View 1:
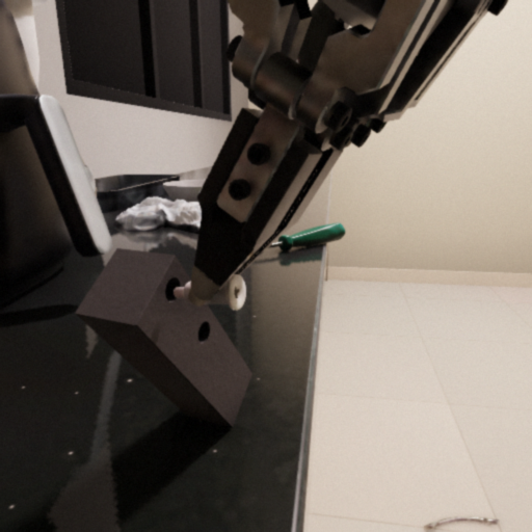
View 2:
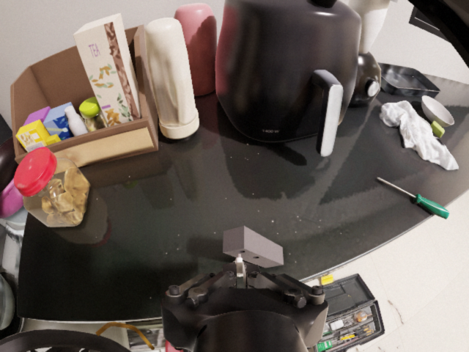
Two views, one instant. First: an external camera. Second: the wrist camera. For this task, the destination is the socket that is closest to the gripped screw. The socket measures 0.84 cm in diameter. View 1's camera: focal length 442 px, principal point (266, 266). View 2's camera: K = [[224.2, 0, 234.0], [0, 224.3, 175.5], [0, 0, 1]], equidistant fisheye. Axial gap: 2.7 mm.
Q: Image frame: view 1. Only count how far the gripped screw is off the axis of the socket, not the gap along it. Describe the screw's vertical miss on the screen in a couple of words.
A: Too far down

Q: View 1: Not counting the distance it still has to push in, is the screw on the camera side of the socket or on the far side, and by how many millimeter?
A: On the camera side, 2 mm.

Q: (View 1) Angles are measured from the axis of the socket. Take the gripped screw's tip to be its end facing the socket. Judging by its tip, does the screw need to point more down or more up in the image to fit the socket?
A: up

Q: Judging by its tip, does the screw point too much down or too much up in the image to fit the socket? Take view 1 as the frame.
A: down
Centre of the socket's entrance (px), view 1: (173, 289)
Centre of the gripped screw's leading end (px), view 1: (176, 292)
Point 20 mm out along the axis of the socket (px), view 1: (225, 297)
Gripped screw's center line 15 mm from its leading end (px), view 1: (214, 292)
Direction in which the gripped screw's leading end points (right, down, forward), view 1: [-0.90, 0.03, 0.43]
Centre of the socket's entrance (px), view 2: (241, 251)
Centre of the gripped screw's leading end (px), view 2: (239, 254)
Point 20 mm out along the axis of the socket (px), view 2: (240, 270)
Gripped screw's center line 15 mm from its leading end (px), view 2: (239, 267)
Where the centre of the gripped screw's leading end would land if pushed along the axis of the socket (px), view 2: (239, 251)
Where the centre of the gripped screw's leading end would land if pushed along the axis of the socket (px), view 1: (169, 291)
